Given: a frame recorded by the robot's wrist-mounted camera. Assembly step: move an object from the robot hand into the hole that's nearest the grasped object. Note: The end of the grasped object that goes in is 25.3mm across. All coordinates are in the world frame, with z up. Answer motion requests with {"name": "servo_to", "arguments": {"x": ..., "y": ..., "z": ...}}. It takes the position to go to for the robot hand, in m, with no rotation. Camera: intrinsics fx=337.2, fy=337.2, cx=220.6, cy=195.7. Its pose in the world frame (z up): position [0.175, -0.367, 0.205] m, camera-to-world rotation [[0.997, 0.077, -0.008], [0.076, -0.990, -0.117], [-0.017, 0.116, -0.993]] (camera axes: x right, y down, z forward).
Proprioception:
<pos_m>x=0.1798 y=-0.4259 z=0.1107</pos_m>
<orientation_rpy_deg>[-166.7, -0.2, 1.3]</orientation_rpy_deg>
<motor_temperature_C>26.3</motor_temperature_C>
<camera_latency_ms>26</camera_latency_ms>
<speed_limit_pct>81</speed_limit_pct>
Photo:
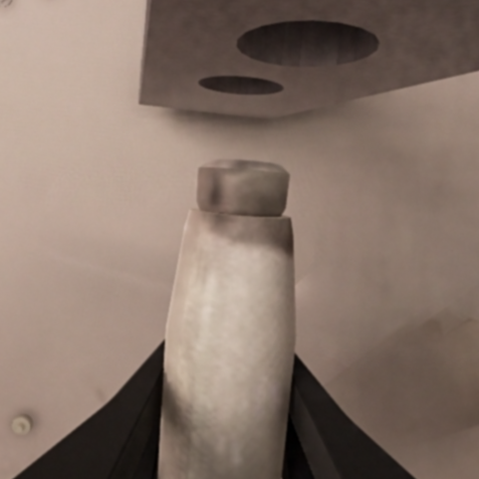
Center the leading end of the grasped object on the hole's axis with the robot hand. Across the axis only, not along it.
{"name": "servo_to", "arguments": {"x": 0.1903, "y": -0.4259, "z": 0.1173}}

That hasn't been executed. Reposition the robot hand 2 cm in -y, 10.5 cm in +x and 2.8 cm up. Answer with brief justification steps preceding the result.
Now at x=0.1798 y=-0.4259 z=0.1107
Move by x=0.1050 y=-0.0200 z=0.0280
x: 0.1798 + 0.1050 = 0.2848
y: -0.4259 - 0.0200 = -0.4459
z: 0.1107 + 0.0280 = 0.1387
=> {"name": "servo_to", "arguments": {"x": 0.2848, "y": -0.4459, "z": 0.1387}}
